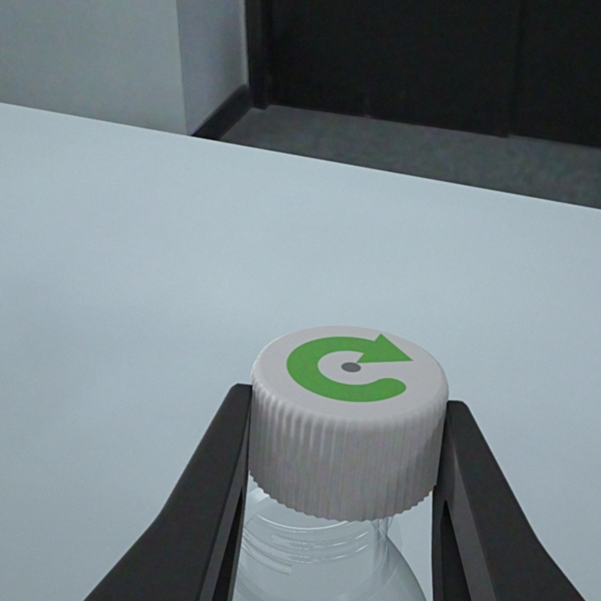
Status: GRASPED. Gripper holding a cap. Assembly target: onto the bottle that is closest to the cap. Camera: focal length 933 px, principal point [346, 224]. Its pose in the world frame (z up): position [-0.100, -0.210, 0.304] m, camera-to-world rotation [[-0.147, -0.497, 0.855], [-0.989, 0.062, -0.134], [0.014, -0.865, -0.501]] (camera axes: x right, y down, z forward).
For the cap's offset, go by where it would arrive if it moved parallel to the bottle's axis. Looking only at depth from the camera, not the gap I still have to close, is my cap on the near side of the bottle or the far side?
It's on the near side.
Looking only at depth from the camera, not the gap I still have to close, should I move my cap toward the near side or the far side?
Toward the far side.
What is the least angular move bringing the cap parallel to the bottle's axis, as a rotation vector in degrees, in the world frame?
[-5, -8, 0]
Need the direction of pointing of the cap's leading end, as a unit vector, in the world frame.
[-0.15, 0.09, -0.98]
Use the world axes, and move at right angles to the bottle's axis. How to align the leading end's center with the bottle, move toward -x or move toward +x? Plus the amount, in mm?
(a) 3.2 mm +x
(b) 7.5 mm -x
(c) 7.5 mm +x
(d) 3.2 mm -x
a
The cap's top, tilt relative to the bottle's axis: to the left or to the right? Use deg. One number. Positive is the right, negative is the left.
+4
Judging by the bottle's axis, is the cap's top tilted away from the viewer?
Yes
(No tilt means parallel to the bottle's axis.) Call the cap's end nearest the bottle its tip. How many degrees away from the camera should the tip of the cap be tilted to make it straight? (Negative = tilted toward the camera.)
9°
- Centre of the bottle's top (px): [308, 469]
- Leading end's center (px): [342, 458]
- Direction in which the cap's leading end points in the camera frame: [-0.08, 0.93, 0.35]
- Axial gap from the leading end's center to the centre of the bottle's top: 4.9 mm
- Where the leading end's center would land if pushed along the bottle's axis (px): [342, 480]
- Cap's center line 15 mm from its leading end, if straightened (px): [343, 386]
